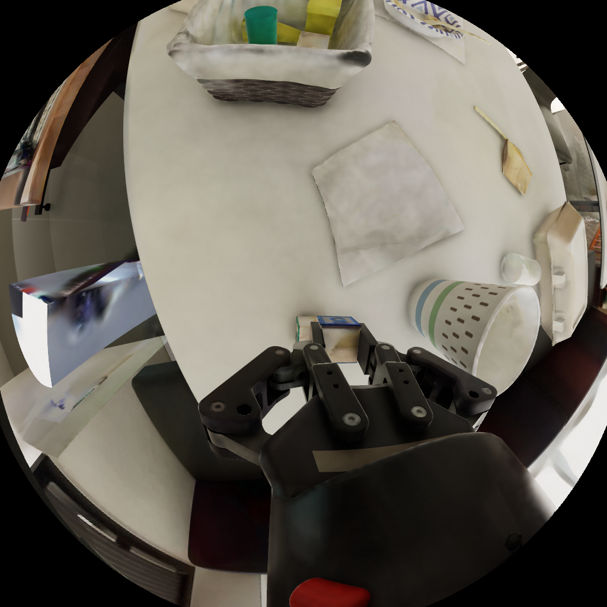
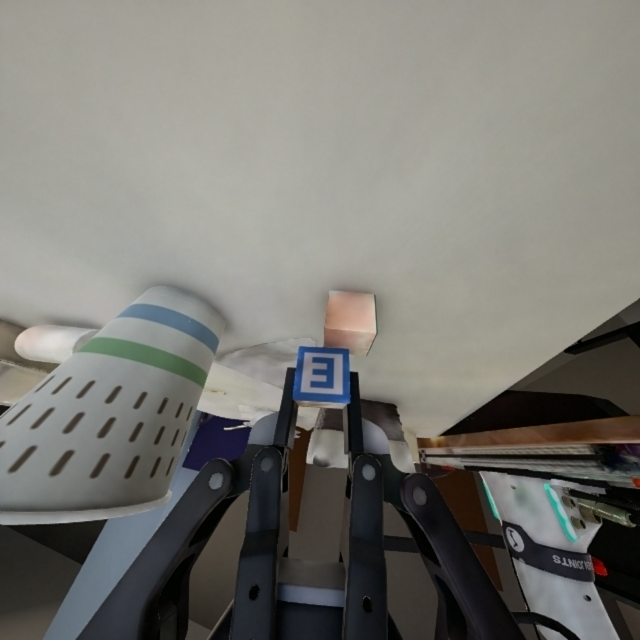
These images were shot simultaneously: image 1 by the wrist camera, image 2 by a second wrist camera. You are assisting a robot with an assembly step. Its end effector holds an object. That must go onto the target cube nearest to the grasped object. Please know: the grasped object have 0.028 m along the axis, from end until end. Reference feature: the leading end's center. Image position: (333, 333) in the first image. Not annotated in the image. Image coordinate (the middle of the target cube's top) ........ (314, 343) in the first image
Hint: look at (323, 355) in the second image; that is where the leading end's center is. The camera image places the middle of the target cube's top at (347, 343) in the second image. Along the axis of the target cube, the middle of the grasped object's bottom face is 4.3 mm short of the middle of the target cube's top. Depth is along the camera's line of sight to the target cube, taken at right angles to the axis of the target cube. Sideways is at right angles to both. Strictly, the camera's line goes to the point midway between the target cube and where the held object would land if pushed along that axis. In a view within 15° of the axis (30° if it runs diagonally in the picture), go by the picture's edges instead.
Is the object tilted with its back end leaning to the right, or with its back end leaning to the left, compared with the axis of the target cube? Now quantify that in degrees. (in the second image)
right, 3°

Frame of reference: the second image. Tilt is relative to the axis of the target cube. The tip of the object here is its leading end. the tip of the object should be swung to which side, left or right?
right
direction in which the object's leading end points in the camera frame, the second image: [0.06, -0.86, 0.50]
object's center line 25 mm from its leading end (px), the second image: (321, 398)

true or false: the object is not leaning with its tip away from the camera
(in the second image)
true

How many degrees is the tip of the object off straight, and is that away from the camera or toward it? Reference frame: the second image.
6°, toward the camera
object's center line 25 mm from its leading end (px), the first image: (338, 343)
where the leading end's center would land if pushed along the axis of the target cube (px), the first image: (332, 331)

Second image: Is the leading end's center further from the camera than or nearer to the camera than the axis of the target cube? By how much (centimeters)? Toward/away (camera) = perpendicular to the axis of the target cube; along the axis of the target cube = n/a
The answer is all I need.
further, 1.0 cm

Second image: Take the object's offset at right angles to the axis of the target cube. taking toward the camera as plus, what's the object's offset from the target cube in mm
-10 mm
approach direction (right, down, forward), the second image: [0.12, -0.81, 0.58]
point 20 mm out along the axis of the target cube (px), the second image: (346, 377)
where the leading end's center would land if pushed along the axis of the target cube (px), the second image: (324, 349)
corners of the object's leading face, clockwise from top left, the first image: (316, 315), (351, 316), (348, 349), (314, 349)
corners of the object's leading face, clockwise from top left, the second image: (298, 345), (349, 348), (344, 363), (302, 361)

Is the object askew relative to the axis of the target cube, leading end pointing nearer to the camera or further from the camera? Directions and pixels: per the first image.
further
